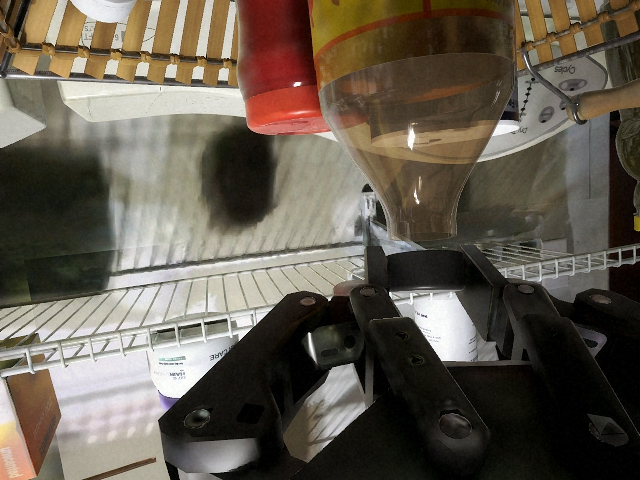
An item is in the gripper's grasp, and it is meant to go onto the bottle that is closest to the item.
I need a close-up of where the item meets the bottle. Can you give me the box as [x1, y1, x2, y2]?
[380, 190, 510, 320]
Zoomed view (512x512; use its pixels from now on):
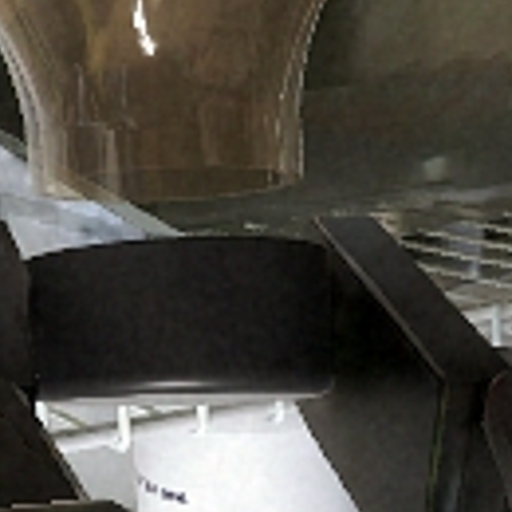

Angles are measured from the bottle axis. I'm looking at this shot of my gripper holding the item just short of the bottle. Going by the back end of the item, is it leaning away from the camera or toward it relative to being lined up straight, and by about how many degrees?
Toward the camera, 18°

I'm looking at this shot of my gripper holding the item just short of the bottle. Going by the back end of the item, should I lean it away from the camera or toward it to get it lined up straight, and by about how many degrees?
Away from the camera, 18°

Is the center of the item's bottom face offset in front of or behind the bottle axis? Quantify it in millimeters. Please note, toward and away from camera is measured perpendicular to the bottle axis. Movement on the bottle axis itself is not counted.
Hard to tell from this view: probably between 2 mm in front and 10 mm behind. I'd look again from closer, or from another side.

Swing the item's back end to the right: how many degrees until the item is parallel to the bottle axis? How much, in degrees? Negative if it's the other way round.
-1

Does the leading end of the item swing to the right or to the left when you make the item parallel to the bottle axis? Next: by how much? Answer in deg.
right, 1 deg
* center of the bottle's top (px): (165,182)
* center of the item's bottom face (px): (167,257)
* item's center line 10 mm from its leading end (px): (174,358)
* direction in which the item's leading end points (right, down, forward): [-0.02, -0.98, 0.18]
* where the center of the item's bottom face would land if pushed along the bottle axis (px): (164,183)
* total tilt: 18 deg
